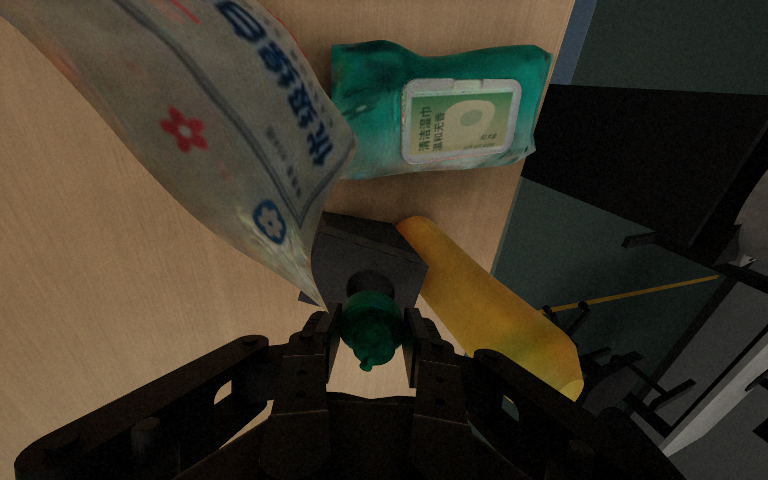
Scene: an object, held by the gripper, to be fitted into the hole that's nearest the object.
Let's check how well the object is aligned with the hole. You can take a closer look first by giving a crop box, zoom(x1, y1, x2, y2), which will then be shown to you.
zoom(290, 220, 430, 360)
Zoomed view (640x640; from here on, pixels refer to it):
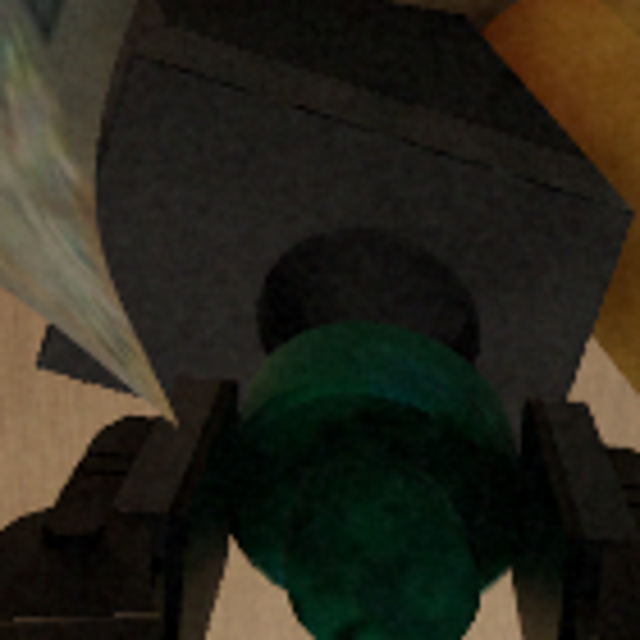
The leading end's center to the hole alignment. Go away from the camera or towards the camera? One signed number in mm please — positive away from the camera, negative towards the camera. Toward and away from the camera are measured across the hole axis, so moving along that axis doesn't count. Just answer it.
4
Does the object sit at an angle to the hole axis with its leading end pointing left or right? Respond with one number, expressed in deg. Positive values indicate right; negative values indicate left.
0
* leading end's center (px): (378, 436)
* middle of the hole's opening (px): (369, 324)
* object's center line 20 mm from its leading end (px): (380, 509)
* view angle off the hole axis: 18°
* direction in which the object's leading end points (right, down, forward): [-0.05, -0.15, 0.99]
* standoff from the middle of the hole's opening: 57 mm
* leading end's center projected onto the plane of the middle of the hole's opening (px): (373, 300)
